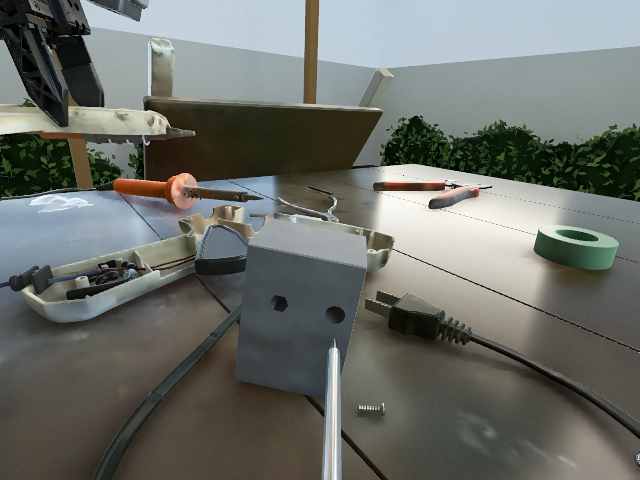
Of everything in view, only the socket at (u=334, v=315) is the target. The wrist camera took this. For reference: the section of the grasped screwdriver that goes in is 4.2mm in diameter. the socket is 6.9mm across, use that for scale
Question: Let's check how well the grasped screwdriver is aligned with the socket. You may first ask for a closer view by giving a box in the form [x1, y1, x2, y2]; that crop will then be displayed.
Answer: [260, 270, 400, 410]
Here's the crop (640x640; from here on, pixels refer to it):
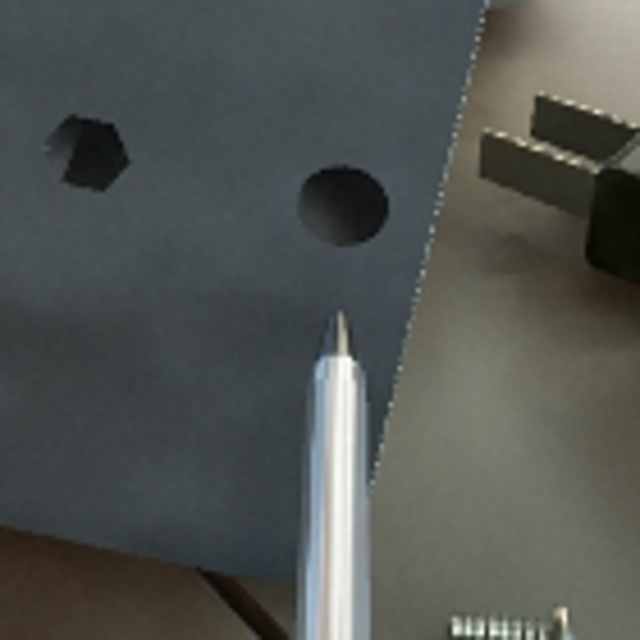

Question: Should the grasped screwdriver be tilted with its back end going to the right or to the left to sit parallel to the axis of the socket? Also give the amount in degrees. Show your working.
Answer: Leading end at (337, 316)
20 mm back along its center line: (335, 510)
If it were straight, that would be at (315, 504)
The difference has a component of 21.3 px to the right
At about 15.72 px/mm, that's 21.3 / 15.72 = 1.4 mm
Its back end leans asin(1.4 / 20) = 4° that way, so its leading end points to the left
Answer: Left, 4 degrees

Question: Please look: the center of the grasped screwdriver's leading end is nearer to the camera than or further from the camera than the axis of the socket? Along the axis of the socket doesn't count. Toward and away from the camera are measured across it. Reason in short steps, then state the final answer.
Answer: Leading end at (337, 316), socket at (342, 206)
Gap along the axis ≈ 2.5 mm
Pushed straight in, it lands at (340, 296)
Its miss has a component of 89.9 px further from the camera
Scale that way ≈ 11.27 px/mm
Offset = 89.9 / 11.27 = 8.0 mm
Answer: Further

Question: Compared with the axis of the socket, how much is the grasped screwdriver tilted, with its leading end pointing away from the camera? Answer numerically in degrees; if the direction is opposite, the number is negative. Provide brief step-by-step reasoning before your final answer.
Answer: Leading end at (337, 316)
20 mm back along its center line: (335, 510)
If it were straight, that would be at (315, 504)
The difference has a component of 3.3 px further from the camera
At about 12.57 px/mm, that's 3.3 / 12.57 = 0.3 mm
Its back end leans asin(0.3 / 20) = 1° that way, so its leading end points nearer to the camera
Answer: -1
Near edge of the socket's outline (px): (347, 166)
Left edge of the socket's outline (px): (296, 200)
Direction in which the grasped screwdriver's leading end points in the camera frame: [0.04, -0.36, 0.93]
